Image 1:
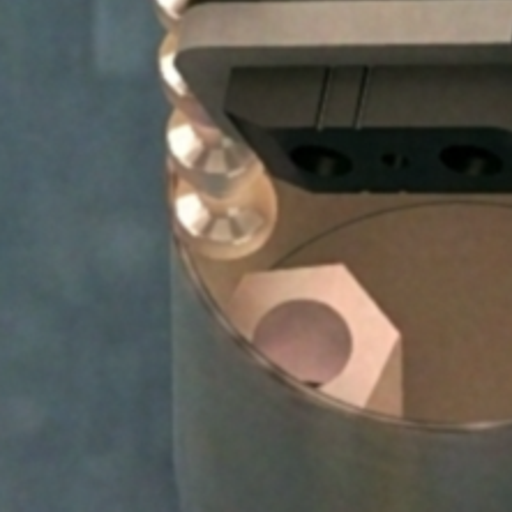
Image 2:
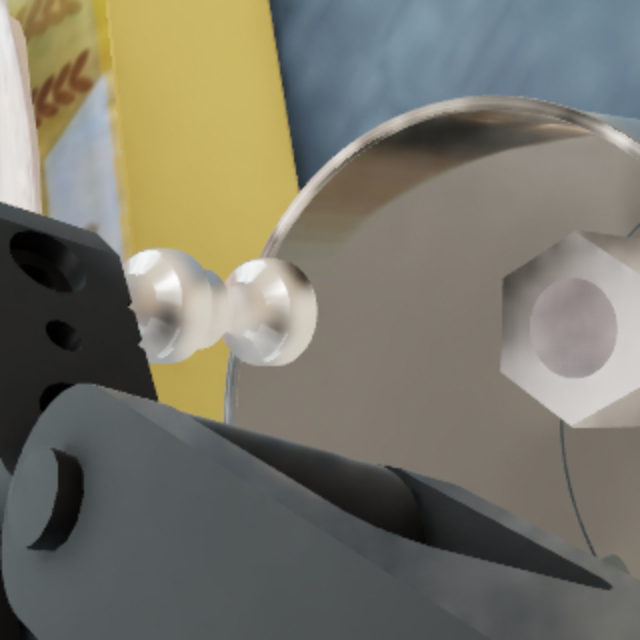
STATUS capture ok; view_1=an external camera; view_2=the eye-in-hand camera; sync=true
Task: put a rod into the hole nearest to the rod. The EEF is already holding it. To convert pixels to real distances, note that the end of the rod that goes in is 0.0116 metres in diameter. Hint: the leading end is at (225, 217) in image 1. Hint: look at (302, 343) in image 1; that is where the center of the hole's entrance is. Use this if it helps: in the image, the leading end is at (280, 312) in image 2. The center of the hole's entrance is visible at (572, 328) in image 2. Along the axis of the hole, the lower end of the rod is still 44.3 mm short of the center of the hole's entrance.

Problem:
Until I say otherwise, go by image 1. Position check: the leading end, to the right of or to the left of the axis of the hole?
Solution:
left
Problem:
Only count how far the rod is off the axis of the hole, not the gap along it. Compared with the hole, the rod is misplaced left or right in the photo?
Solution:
Left
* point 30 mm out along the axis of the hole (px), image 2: (428, 319)
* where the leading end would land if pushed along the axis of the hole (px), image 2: (509, 326)
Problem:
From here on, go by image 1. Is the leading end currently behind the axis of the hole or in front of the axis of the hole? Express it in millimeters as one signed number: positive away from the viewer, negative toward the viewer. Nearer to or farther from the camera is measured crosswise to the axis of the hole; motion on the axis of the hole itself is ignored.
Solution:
-4.9
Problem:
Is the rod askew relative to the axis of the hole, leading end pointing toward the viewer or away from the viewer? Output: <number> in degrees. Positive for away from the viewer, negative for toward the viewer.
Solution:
0.1
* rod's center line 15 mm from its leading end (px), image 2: (183, 307)
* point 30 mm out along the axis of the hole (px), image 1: (295, 231)
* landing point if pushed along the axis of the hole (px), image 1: (241, 384)
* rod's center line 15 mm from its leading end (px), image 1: (220, 154)
